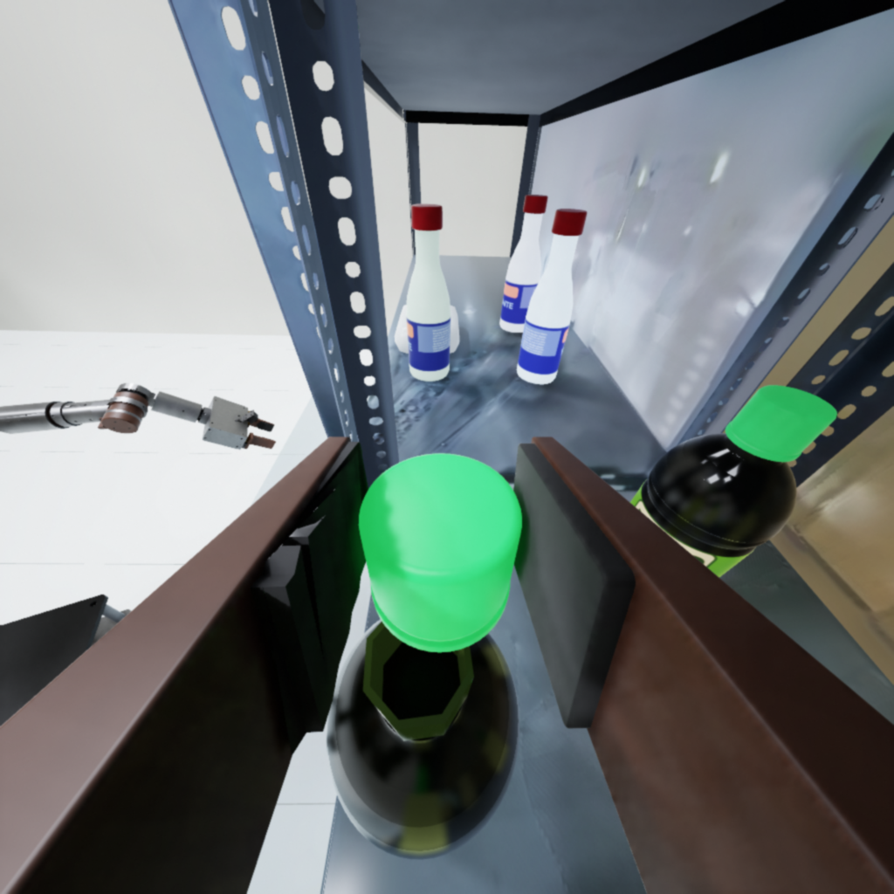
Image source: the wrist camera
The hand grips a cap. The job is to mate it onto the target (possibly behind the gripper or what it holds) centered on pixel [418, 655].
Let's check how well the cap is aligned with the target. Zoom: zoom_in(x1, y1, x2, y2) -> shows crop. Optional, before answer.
zoom_in(280, 480, 610, 810)
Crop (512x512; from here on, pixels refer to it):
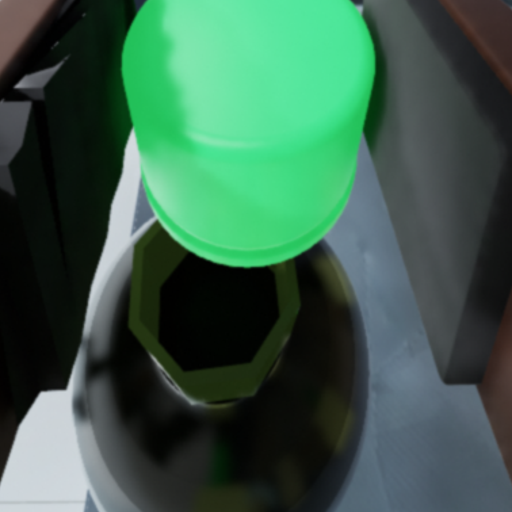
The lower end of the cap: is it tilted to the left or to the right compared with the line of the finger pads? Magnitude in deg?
0°
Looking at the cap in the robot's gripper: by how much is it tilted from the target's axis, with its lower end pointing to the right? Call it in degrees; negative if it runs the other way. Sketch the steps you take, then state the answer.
Lower end at (248, 149)
20 mm back along its center line: (248, 62)
If it were straight, that would be at (250, 71)
The difference has a component of 0.8 px to the left
At about 8.44 px/mm, that's 0.8 / 8.44 = 0.1 mm
Its rear end leans asin(0.1 / 20) = 0° that way
So: 0
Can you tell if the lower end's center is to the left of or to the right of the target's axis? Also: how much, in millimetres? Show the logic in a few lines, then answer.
Lower end at (248, 149), target at (214, 272)
Gap along the axis ≈ 11.4 mm
Pushed straight on, it lands at (248, 182)
Its miss has a component of 37.1 px to the right
Scale that way ≈ 6.64 px/mm
Offset = 37.1 / 6.64 = 5.6 mm
So: right, 5.6 mm
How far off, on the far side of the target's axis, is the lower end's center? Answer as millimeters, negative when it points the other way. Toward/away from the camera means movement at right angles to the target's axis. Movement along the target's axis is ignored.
12.1
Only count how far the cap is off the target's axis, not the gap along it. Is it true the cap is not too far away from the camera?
No
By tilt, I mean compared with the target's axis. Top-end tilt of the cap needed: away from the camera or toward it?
The top end needs tilting 3° toward the camera.
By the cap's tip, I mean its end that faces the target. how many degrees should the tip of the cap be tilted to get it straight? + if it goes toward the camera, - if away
-3°
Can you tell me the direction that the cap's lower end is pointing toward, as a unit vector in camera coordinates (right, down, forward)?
[-0.01, 0.78, 0.63]
